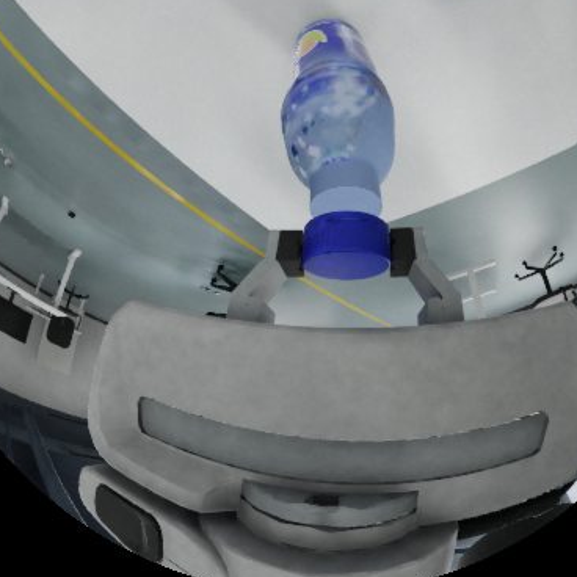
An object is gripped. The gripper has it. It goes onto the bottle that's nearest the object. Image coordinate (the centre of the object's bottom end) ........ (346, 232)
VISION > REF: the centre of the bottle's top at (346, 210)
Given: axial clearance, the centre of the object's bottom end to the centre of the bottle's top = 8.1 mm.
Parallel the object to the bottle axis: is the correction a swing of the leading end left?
yes
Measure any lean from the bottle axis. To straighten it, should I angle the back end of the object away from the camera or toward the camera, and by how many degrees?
Toward the camera, 5 degrees
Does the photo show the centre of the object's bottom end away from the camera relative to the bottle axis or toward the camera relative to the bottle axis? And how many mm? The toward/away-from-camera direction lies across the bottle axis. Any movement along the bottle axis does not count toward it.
6.7 mm away
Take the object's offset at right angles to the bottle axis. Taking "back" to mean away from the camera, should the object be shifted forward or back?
forward
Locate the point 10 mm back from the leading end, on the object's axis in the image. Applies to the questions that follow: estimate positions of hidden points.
(346, 252)
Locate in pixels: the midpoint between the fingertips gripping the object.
(346, 233)
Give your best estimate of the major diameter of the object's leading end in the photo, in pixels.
86
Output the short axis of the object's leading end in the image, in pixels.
39
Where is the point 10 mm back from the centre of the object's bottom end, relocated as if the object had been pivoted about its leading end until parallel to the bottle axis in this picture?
(348, 251)
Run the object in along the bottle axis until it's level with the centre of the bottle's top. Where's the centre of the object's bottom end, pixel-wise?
(345, 218)
